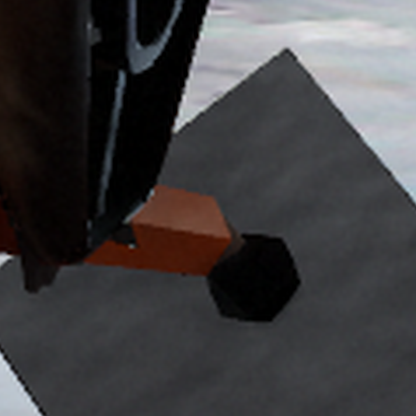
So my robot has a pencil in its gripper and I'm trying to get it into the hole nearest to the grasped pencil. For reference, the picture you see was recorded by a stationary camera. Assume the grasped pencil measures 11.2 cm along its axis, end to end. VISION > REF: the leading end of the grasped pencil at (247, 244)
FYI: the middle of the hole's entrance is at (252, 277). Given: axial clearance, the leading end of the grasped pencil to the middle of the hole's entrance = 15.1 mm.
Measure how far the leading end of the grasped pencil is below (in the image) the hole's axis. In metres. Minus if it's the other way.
0.0005
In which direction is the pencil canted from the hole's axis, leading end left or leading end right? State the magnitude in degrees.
Right, 6°
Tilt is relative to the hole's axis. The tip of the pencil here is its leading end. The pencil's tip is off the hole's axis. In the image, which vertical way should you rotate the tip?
Down
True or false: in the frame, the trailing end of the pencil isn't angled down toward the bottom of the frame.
False
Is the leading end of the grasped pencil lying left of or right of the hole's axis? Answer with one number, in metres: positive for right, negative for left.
0.0026
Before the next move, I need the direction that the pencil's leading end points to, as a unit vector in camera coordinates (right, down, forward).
[0.42, 0.12, 0.90]
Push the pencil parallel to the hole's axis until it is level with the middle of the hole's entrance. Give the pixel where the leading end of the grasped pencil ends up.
(277, 279)
